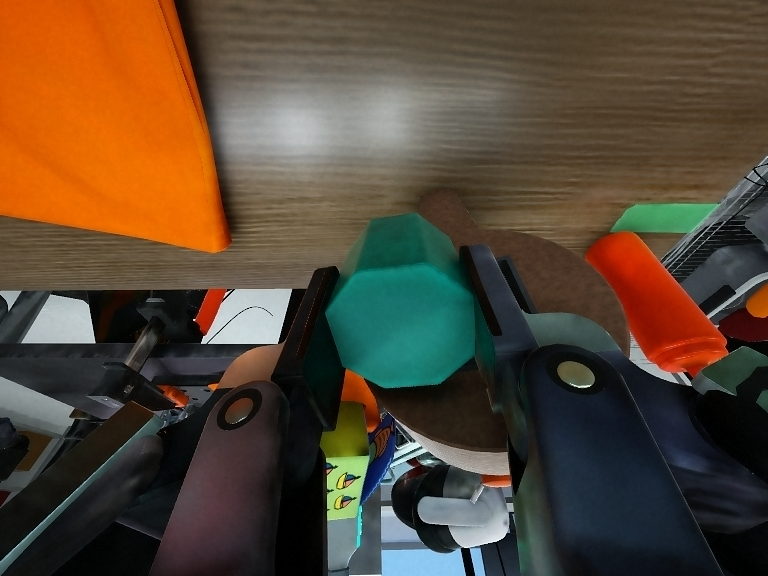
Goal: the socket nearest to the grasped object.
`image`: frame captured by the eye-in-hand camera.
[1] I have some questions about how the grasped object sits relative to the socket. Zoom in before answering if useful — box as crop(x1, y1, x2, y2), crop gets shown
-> crop(240, 166, 650, 576)
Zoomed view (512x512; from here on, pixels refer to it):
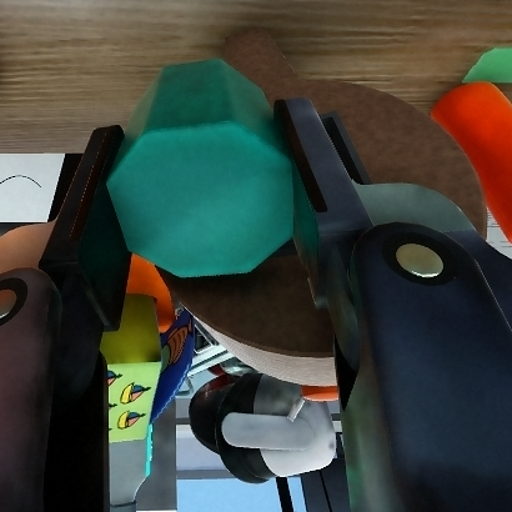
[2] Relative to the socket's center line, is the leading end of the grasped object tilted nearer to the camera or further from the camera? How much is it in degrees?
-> Nearer, 18 degrees
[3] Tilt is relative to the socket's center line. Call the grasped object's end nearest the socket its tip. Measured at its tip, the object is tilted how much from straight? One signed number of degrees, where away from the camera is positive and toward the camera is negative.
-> -18°
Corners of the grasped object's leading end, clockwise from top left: (180, 177), (237, 171), (256, 272), (173, 279)
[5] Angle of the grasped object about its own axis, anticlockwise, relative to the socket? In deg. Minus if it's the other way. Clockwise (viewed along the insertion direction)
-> 1
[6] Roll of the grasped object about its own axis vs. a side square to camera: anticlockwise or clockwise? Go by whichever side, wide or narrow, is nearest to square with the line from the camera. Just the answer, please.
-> Clockwise
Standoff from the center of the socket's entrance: 12.8 mm
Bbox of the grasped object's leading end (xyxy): [173, 171, 256, 279]
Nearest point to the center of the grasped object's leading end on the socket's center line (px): (282, 154)
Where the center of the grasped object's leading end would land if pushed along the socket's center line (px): (221, 236)
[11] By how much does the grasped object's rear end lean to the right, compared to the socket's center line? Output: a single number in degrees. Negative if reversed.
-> 10
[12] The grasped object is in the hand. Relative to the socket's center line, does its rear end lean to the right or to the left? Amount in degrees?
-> Right, 10 degrees
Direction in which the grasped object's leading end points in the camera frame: [0.16, 0.86, 0.48]
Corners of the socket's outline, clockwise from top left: (216, 143), (332, 116), (386, 231), (231, 256)
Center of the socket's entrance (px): (286, 179)
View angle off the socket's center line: 35 degrees
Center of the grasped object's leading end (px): (210, 215)
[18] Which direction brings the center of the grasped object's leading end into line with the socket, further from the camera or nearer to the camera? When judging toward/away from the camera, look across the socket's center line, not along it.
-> Further
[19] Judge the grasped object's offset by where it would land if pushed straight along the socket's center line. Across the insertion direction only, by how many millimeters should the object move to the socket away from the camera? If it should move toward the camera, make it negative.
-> +13.9 mm
